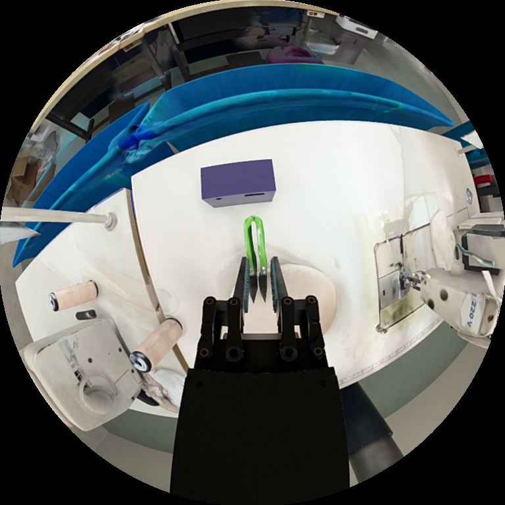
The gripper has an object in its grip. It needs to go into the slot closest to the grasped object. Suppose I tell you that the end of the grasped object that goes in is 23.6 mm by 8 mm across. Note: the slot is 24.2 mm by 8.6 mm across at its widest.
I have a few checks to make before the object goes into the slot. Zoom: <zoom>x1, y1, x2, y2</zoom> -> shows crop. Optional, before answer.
<zoom>180, 160, 310, 290</zoom>
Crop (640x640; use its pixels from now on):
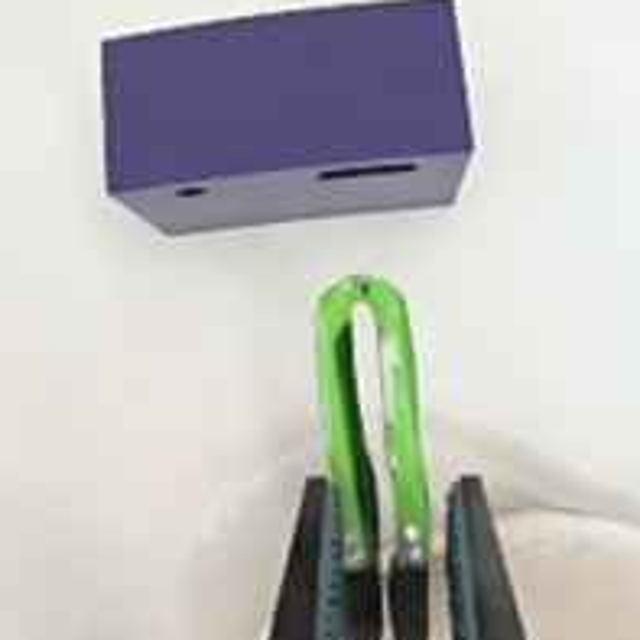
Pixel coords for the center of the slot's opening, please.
[367, 171]
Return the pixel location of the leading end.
[356, 275]
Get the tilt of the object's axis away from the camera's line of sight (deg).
82
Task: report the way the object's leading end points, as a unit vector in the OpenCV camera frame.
[-0.10, -0.99, -0.07]
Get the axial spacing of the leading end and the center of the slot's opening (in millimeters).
25.6
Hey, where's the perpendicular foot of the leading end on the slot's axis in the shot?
[377, 274]
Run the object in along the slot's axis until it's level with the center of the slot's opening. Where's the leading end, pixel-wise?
[346, 170]
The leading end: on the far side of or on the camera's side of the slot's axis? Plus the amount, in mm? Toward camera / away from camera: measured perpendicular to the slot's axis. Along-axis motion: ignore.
Can't tell exactly from this view: somewhere between 8.0 mm to the camera's side and 6.0 mm to the far side. I'd look again from closer, or from another side.
